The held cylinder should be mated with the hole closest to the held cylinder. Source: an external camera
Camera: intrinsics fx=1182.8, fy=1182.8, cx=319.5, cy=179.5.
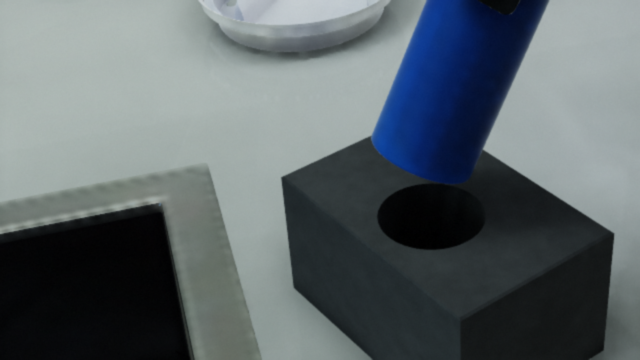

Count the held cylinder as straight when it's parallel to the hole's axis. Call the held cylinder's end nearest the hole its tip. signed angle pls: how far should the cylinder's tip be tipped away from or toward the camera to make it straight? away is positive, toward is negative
+12°

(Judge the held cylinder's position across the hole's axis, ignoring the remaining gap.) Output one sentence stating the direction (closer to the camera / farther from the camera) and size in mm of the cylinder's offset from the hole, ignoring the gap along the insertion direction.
The cylinder is 4.4 mm farther from the camera.

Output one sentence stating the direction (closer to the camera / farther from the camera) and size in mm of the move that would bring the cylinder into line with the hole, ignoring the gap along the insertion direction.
Move it 4.4 mm closer to the camera.

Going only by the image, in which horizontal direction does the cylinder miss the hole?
Leftward

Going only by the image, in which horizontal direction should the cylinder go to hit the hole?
Rightward

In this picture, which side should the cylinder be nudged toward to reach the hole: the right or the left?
It should be nudged toward the right.

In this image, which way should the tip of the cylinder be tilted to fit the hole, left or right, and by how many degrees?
Right, 23 degrees

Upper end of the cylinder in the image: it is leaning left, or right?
right

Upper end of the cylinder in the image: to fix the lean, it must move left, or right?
left
